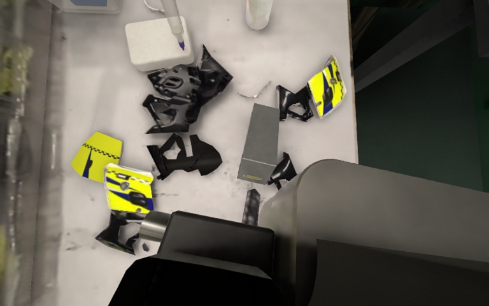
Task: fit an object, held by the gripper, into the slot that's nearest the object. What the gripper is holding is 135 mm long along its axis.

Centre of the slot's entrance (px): (252, 177)
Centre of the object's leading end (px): (254, 188)
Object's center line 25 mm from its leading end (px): (250, 219)
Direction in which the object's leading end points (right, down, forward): [0.15, -0.83, 0.54]
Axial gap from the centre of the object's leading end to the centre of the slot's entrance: 2.9 mm
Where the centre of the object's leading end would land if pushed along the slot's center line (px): (254, 185)
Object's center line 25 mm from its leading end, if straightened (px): (249, 218)
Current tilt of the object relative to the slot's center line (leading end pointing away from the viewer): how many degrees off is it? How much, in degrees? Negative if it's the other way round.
-4
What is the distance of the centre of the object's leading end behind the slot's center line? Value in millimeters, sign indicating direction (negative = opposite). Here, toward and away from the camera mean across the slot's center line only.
13.3
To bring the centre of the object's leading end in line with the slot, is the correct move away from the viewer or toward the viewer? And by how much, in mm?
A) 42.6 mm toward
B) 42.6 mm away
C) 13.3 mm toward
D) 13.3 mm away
C
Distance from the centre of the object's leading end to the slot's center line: 13.5 mm
